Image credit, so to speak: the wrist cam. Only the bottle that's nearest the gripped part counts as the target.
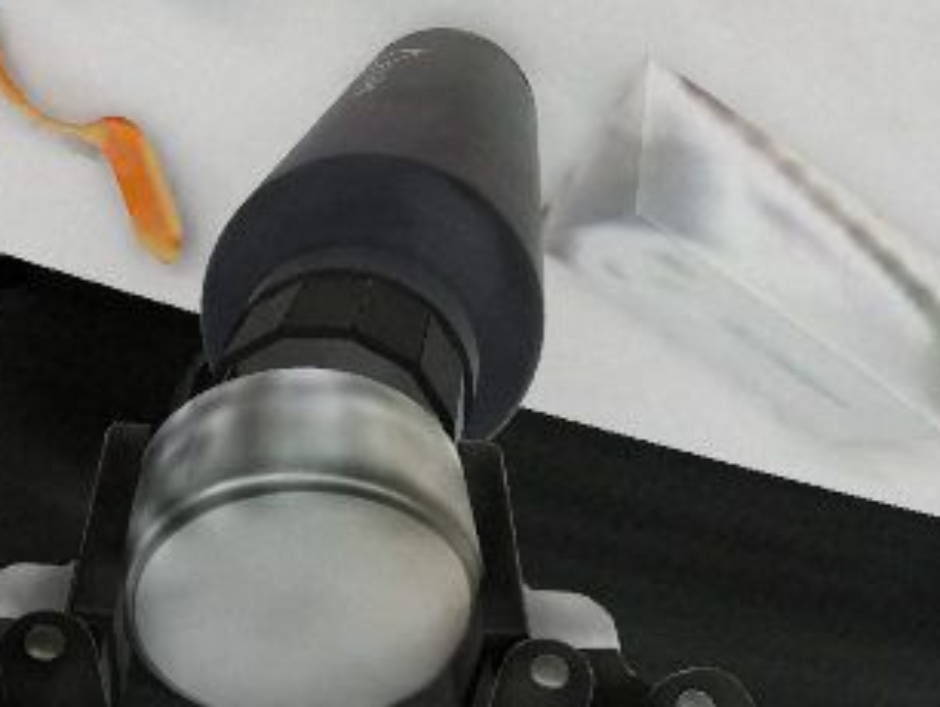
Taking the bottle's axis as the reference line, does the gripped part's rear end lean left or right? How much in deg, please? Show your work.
Leading end at (299, 506)
20 mm back along its center line: (302, 598)
If it were straight, that would be at (269, 581)
The difference has a component of 37.0 px right
At about 7.36 px/mm, that's 37.0 / 7.36 = 5.0 mm
Its rear end leans asin(5.0 / 20) = 14° that way, so its leading end points left
Answer: right, 14°
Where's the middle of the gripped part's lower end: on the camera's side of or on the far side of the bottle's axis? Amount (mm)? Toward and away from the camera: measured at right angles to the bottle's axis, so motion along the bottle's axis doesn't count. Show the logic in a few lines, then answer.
Leading end at (299, 506), bottle at (321, 450)
Gap along the axis ≈ 14.0 mm
Pushed straight on, it lands at (317, 461)
Its miss has a component of 11.8 px away from the camera
Scale that way ≈ 5.3 px/mm
Offset = 11.8 / 5.3 = 2.2 mm
Answer: far side, 2.2 mm
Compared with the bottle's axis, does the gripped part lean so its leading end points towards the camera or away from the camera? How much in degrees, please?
towards, 3°
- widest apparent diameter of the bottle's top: 269 px
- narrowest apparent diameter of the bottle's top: 228 px
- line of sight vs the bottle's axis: 31°
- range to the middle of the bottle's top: 17.8 cm
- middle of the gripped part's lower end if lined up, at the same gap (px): (304, 494)
